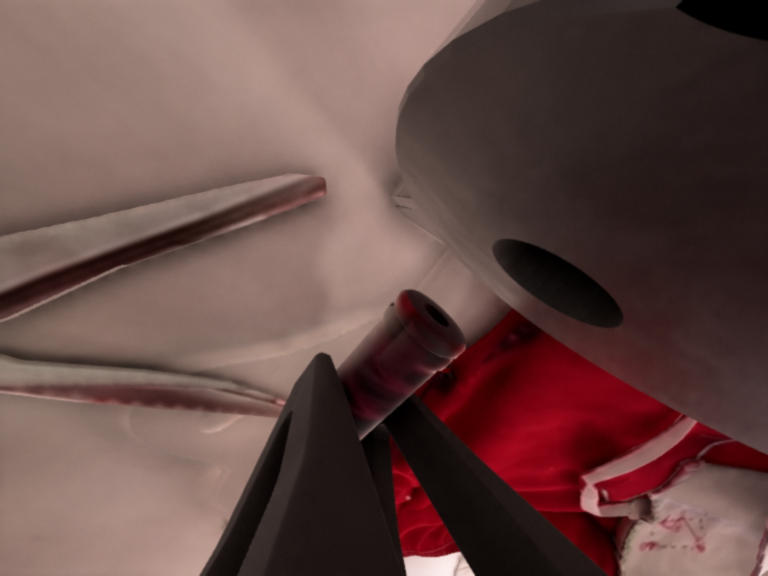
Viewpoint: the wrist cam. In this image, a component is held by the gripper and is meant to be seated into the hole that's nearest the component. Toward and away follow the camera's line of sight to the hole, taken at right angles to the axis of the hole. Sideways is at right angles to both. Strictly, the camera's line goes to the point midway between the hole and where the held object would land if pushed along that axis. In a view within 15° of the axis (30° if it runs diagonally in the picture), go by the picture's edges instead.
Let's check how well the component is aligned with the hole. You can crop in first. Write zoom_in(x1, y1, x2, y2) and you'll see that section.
zoom_in(270, 50, 730, 510)
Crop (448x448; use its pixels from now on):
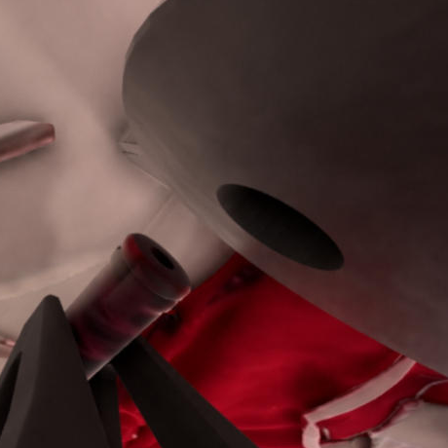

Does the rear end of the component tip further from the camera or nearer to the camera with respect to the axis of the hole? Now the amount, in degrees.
Further, 14°

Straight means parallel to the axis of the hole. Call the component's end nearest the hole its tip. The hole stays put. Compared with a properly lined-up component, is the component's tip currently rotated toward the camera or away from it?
The tip is rotated 14° toward the camera.

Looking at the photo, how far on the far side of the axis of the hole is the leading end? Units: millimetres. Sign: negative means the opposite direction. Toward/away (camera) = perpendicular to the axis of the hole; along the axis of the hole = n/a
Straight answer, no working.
6

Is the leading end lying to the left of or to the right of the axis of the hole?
Left

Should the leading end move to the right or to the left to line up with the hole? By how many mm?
Right, 10 mm

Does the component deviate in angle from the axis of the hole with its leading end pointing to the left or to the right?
Right

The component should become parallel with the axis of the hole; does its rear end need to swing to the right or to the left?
Right

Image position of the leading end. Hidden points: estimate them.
(161, 257)

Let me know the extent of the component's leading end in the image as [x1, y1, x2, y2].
[130, 230, 193, 290]

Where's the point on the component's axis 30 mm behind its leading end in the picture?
(84, 336)

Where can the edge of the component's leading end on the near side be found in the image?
(149, 263)

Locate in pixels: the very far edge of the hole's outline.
(250, 235)

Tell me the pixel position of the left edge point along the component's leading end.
(134, 230)

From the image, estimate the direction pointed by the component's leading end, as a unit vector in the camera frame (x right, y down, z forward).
[0.60, -0.73, -0.33]

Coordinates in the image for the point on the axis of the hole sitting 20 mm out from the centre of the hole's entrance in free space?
(184, 309)

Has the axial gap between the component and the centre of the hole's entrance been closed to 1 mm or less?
No

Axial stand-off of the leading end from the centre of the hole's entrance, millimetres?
16 mm

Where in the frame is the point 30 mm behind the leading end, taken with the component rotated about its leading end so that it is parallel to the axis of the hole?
(71, 351)

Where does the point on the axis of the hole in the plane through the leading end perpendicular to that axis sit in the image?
(199, 294)

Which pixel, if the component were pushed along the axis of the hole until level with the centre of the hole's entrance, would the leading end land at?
(216, 201)
